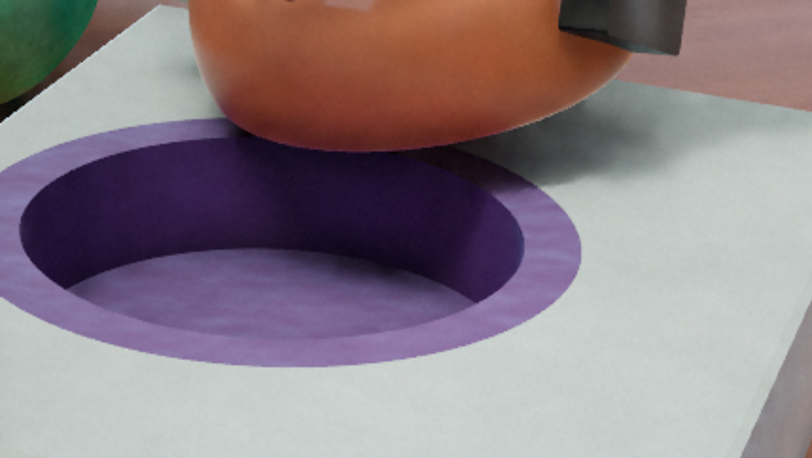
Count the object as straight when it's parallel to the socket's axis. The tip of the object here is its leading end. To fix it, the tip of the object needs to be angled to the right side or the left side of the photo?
It needs to be angled to the left side.

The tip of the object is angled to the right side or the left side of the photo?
It is angled to the right side.

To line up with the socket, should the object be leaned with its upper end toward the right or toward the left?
Its upper end should be leaned toward the right.

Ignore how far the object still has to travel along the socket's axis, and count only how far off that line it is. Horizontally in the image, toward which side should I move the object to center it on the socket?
The left.

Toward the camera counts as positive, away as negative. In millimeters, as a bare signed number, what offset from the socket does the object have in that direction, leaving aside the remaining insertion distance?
-39.5

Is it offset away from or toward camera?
Away
